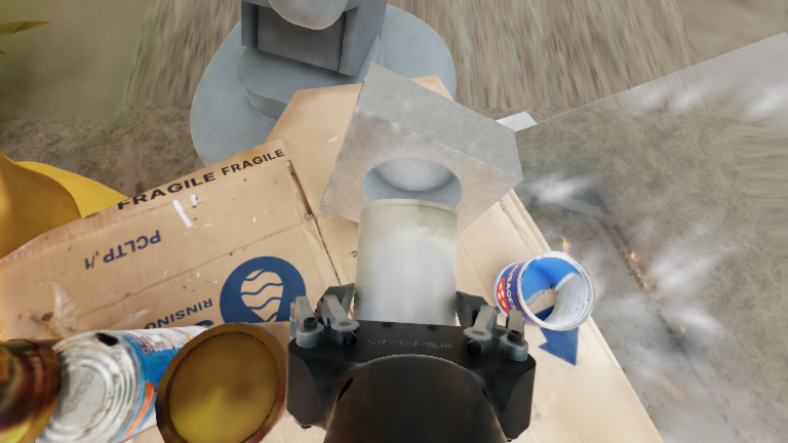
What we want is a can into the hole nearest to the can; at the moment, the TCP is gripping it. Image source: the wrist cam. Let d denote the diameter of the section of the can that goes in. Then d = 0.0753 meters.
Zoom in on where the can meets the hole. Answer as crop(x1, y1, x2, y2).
crop(220, 120, 470, 370)
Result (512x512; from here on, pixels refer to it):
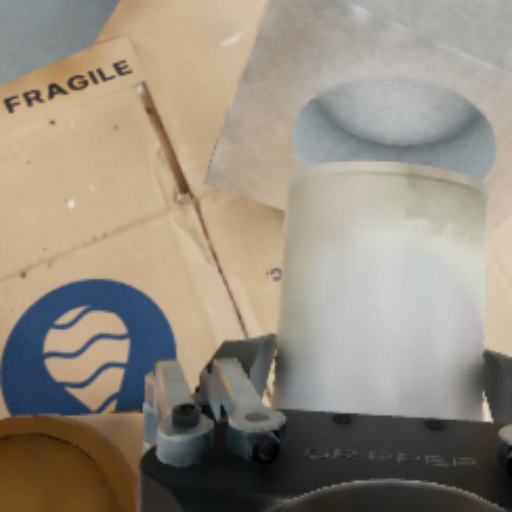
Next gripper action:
Swing the can's back end 25° toward the camera, pivoting on its leading end. Shift the can 0.9 mm right and 3.1 mm toward the camera. Then guide it straight in.
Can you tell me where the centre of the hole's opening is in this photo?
(392, 151)
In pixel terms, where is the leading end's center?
(386, 188)
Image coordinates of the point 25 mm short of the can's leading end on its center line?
(382, 255)
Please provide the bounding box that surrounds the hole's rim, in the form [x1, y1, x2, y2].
[291, 75, 496, 210]
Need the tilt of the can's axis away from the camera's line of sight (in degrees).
77
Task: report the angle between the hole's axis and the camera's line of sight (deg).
48
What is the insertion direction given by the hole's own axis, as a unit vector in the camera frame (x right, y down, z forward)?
[0.11, -0.80, 0.59]
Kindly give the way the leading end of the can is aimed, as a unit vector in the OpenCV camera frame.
[0.07, -0.98, 0.20]
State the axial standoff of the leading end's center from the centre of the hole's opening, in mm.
16.0
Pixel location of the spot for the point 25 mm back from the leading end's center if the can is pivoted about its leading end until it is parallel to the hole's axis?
(380, 245)
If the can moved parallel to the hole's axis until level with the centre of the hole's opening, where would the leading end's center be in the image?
(389, 156)
